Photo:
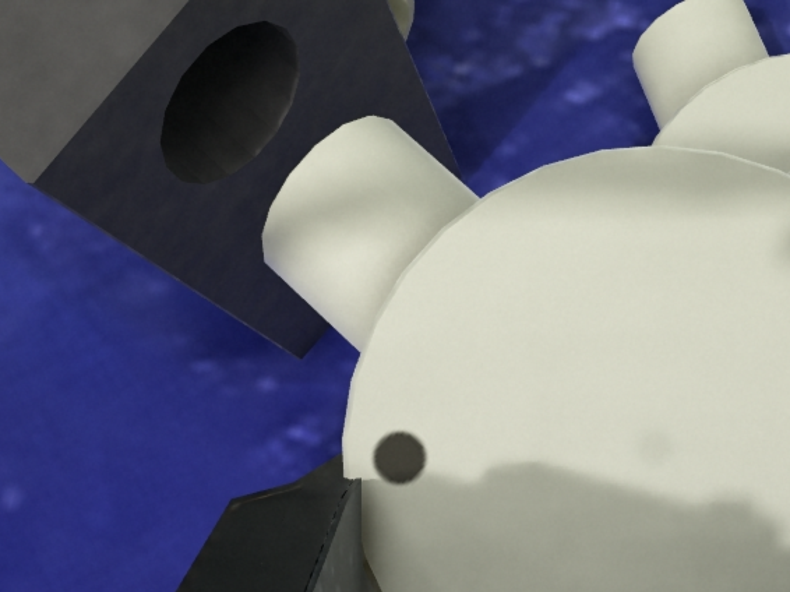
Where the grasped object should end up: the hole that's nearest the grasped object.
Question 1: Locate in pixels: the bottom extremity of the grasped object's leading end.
(269, 267)
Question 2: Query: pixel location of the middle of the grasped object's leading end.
(329, 194)
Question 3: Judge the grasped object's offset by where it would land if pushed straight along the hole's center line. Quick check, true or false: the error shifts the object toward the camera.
True
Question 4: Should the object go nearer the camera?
No
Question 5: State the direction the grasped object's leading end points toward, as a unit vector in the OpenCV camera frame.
[-0.73, -0.68, 0.08]
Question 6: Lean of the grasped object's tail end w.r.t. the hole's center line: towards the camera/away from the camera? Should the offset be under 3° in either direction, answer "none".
none
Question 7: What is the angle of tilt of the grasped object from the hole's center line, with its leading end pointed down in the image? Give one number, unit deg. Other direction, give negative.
-1
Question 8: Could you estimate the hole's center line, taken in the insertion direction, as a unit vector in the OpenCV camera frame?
[-0.74, -0.67, 0.11]
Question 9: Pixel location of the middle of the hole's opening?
(233, 106)
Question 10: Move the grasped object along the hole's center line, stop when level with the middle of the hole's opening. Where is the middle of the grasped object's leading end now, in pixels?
(206, 86)
